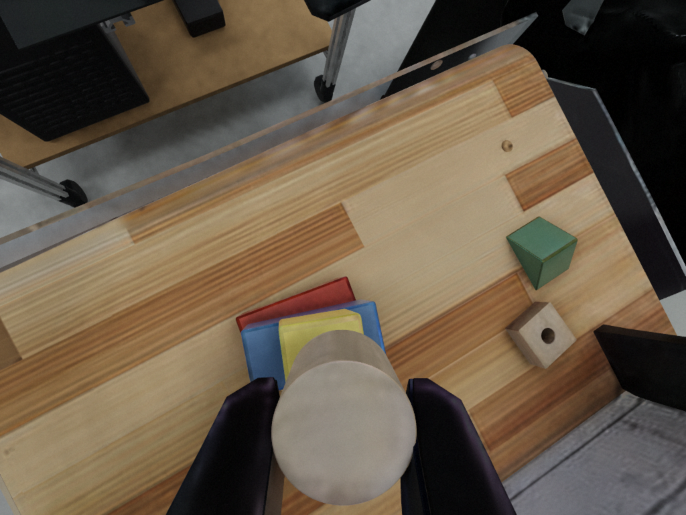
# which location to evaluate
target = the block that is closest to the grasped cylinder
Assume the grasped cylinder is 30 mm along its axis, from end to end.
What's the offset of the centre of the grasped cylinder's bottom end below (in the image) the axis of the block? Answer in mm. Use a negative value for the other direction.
0
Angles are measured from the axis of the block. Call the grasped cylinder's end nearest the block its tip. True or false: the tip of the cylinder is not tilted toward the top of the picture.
False
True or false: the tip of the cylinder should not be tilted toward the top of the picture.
True
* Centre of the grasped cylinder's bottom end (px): (341,380)
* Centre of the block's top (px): (326,360)
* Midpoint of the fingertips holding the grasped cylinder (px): (342,399)
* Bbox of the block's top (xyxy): [277, 313, 373, 410]
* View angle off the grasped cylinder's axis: 19°
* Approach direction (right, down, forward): [-0.17, 0.08, 0.98]
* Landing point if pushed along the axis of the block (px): (327,359)
